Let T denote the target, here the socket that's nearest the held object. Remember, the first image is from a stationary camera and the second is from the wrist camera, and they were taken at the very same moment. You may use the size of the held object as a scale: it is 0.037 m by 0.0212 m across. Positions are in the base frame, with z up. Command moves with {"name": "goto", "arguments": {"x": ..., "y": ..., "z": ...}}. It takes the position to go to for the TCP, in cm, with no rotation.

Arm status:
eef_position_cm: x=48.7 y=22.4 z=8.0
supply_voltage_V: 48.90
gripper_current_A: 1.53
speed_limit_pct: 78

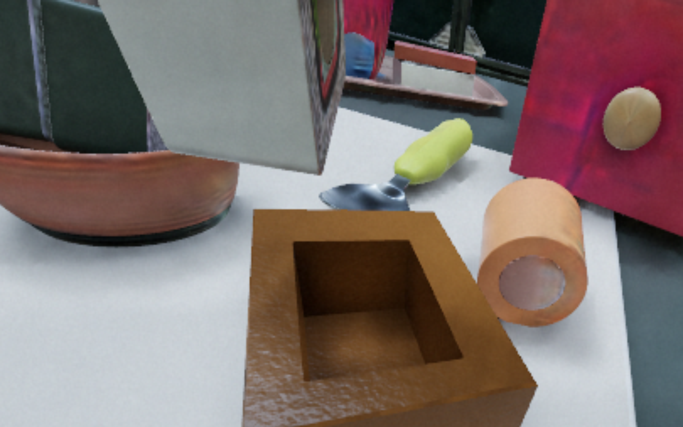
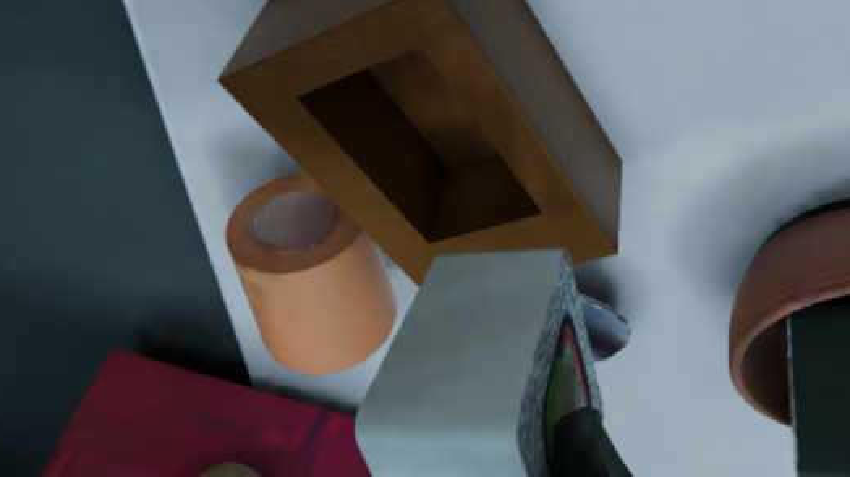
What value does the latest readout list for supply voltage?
48.90 V
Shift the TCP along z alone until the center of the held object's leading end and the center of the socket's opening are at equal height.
{"name": "goto", "arguments": {"x": 48.7, "y": 22.4, "z": 5.3}}
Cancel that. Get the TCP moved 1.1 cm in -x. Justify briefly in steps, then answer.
Now at x=48.7 y=22.4 z=8.0
Move by x=-1.1 y=0.0 z=0.0
x: 48.7 - 1.1 = 47.6
y: 22.4 + 0.0 = 22.4
z: 8.0 + 0.0 = 8.0
=> {"name": "goto", "arguments": {"x": 47.6, "y": 22.4, "z": 8.0}}
